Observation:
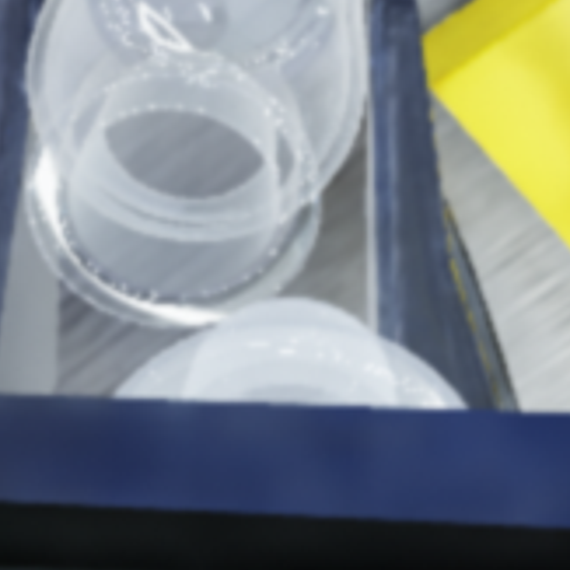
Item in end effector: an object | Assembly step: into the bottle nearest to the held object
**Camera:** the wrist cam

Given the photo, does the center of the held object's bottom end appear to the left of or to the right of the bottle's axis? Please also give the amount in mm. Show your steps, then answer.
Leading end at (290, 387), bottle at (172, 207)
Gap along the axis ≈ 15.7 mm
Pushed straight in, it lands at (293, 304)
Its miss has a component of 131.4 px to the right
Scale that way ≈ 8.82 px/mm
Offset = 131.4 / 8.82 = 14.9 mm
So: Right, 14.9 mm

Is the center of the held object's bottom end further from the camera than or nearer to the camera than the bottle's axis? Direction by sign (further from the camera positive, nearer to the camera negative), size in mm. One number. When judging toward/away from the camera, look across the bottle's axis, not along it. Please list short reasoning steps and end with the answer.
Leading end at (290, 387), bottle at (172, 207)
Gap along the axis ≈ 15.7 mm
Pushed straight in, it lands at (293, 304)
Its miss has a component of 84.4 px further from the camera
Scale that way ≈ 7.61 px/mm
Offset = 84.4 / 7.61 = 11.1 mm
So: 11.1

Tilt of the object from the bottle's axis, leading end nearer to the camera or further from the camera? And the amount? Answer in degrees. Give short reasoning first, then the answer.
If it were straight, the object would be seen about 36° from end-on
It's seen about 32° from end-on
Its back end leans 36 - 32 = 4° nearer to the camera, so its leading end points further from the camera
So: Further, 4 deg

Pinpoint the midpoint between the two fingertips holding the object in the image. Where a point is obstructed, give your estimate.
(288, 421)

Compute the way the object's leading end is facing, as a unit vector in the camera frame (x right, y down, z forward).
[-0.02, -0.30, 0.95]

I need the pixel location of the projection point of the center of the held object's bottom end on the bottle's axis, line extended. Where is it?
(157, 283)
